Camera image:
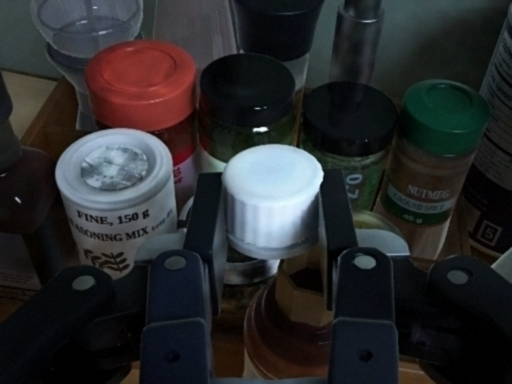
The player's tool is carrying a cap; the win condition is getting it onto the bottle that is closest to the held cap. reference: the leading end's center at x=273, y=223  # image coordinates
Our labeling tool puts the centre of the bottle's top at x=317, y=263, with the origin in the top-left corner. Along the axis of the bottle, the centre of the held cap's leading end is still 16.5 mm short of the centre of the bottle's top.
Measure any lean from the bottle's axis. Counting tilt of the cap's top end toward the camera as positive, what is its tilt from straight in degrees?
-7°
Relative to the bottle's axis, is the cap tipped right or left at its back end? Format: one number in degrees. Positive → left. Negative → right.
5
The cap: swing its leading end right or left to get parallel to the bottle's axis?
Left
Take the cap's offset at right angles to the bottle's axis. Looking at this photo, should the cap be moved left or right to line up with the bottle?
It should be moved right.
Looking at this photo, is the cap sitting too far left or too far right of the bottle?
It's sitting too far left.
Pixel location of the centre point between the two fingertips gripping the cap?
x=272, y=198
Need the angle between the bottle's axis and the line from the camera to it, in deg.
38
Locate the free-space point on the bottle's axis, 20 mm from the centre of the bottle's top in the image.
x=324, y=221
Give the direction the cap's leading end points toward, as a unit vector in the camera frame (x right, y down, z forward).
[0.04, 0.78, 0.62]
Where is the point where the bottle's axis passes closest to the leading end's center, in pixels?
x=322, y=229
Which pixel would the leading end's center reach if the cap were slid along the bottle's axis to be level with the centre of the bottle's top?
x=270, y=258
